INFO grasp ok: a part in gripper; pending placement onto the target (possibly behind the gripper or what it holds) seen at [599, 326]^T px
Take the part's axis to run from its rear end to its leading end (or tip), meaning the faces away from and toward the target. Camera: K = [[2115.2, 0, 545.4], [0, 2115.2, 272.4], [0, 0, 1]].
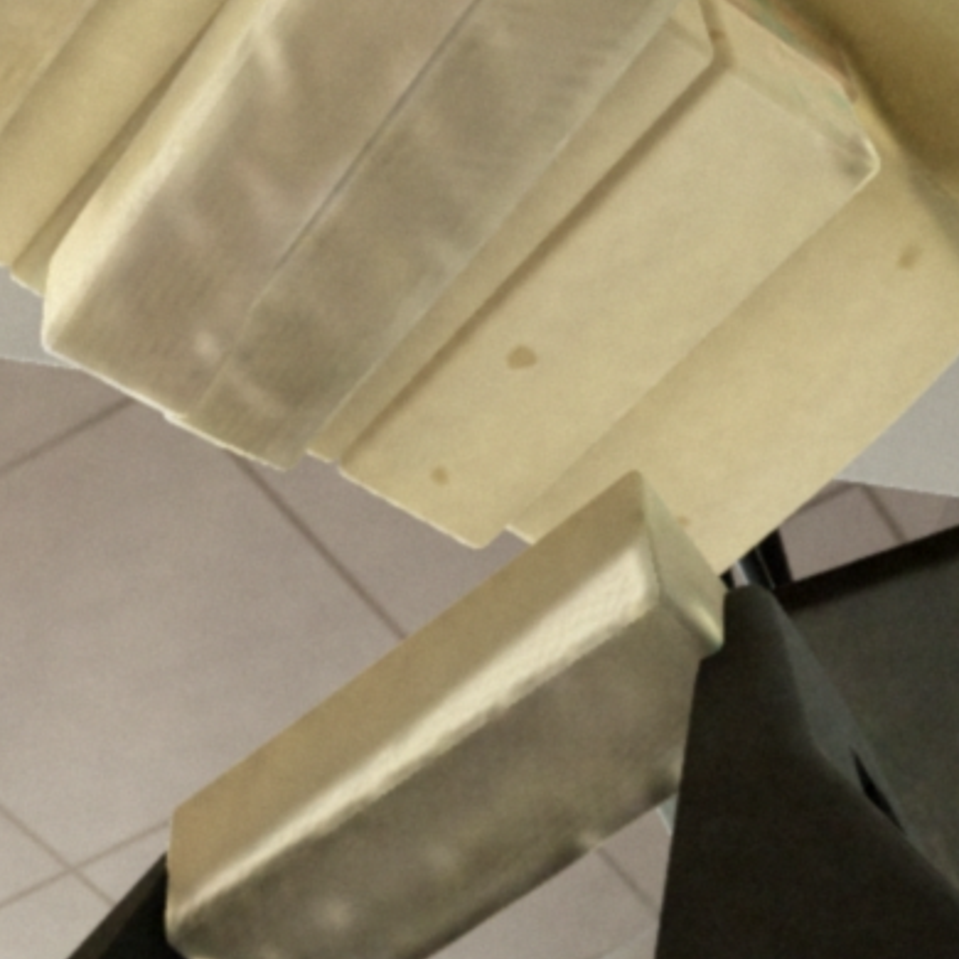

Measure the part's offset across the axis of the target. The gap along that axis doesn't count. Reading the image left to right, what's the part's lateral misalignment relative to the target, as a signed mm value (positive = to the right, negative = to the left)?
-14.8 mm

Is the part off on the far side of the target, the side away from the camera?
Yes

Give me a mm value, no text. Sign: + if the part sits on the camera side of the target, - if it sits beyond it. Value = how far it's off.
-20.4

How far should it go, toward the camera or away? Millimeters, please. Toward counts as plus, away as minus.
+20.4 mm

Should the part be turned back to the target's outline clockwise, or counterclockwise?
counterclockwise

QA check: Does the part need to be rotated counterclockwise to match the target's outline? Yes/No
Yes
